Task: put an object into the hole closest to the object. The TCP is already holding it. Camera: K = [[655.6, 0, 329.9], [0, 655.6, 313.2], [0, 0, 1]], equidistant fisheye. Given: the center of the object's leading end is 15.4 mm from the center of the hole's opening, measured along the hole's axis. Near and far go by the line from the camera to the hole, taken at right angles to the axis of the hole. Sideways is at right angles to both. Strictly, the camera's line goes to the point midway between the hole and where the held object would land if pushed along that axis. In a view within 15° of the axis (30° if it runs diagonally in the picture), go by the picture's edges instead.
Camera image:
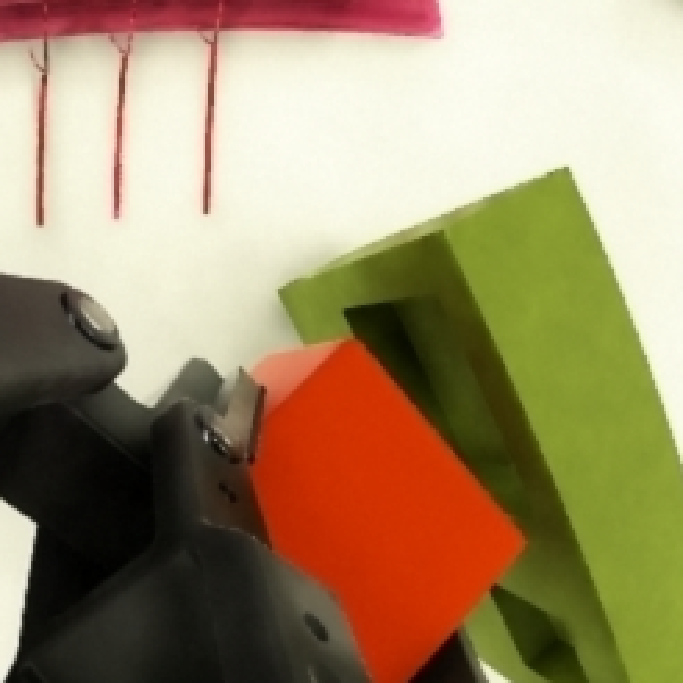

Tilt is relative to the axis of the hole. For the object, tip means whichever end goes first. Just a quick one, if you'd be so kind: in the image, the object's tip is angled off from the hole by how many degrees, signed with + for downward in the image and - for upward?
-14°
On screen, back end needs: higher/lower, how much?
Higher, 14°
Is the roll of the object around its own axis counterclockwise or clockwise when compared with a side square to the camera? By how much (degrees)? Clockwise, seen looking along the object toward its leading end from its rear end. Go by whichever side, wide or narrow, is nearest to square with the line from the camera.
Clockwise, 21°
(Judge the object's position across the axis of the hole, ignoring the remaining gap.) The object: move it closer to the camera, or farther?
Farther
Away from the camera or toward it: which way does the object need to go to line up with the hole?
away
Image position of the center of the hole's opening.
[430, 406]
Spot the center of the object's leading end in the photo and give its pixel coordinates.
[388, 437]
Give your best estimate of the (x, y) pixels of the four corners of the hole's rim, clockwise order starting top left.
[340, 309], [436, 292], [540, 525], [425, 481]
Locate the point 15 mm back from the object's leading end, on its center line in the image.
[335, 492]
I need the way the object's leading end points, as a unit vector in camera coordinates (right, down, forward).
[0.69, -0.65, 0.33]
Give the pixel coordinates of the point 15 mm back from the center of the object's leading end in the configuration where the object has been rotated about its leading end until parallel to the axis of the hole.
[323, 476]
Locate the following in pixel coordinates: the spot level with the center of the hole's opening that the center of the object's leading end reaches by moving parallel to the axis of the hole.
[449, 398]
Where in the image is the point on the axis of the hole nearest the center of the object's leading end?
[373, 442]
